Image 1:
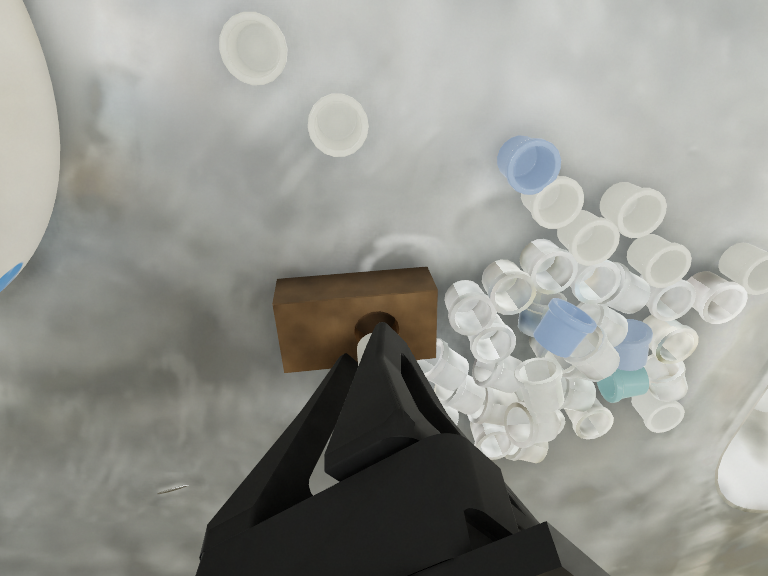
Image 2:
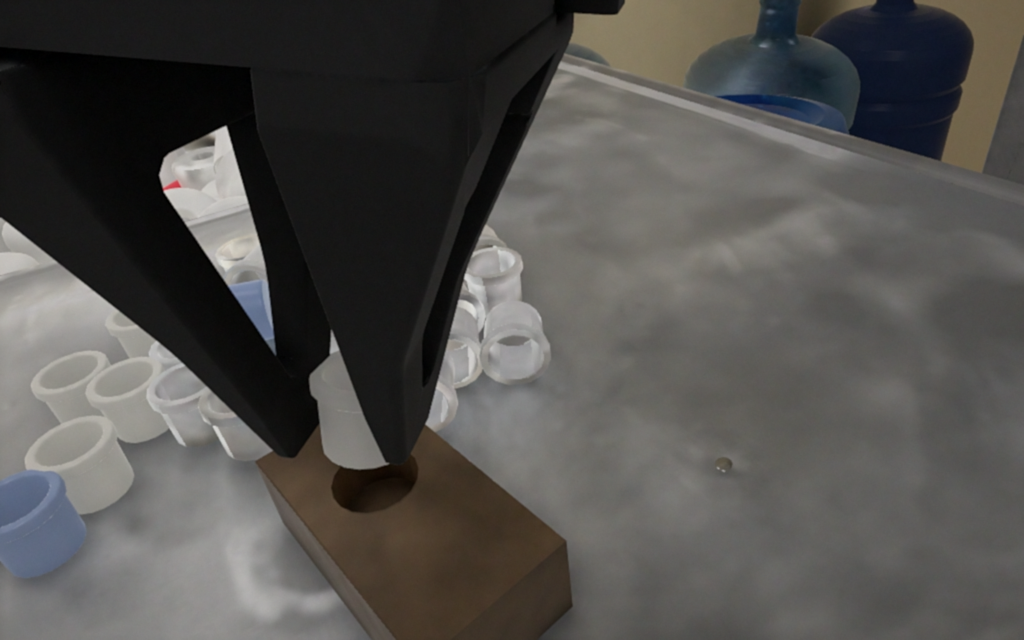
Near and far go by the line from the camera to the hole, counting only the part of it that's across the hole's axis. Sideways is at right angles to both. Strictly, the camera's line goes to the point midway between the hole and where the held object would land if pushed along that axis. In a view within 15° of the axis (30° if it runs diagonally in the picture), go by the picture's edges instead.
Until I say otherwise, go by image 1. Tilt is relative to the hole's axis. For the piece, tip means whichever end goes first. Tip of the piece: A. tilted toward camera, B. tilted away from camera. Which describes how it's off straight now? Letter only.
A
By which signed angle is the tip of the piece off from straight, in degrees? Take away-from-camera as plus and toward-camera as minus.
-13°
